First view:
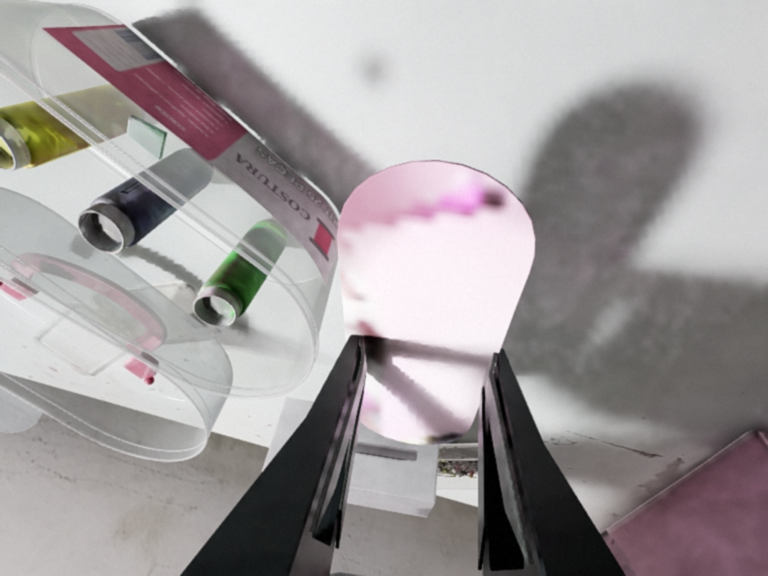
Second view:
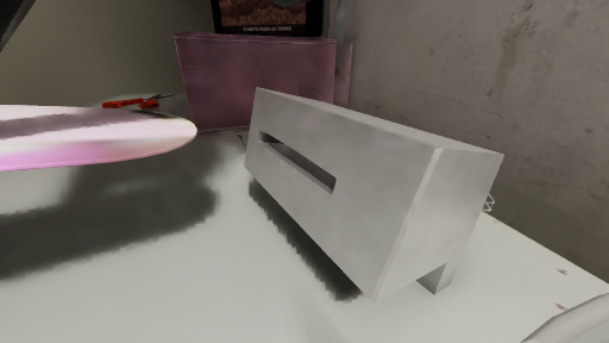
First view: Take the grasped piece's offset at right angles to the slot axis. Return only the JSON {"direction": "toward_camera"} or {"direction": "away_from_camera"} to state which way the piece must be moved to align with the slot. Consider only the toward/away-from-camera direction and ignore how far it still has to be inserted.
{"direction": "away_from_camera"}
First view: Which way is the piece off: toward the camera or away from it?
Toward the camera, 4 mm.
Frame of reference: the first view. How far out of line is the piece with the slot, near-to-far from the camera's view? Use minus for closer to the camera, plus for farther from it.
-4 mm
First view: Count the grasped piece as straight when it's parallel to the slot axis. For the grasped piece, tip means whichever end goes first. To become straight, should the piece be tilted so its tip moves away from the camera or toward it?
It should be tilted so its tip moves away from the camera.
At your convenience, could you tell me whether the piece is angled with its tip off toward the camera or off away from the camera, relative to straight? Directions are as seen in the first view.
Toward
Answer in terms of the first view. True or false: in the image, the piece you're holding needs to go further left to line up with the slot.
True
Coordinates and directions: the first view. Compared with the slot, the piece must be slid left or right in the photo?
Left
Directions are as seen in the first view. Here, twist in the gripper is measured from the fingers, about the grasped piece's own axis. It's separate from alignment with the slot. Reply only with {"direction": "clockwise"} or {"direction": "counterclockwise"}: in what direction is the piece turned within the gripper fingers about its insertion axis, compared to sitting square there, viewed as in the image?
{"direction": "clockwise"}
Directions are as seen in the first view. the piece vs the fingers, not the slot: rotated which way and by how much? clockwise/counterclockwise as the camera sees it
clockwise, 3.1°
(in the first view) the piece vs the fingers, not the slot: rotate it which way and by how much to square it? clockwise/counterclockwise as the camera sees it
counterclockwise, 3.1°
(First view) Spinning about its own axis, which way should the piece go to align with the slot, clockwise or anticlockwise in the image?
It should go anticlockwise.
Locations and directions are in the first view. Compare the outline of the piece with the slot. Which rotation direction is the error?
Clockwise
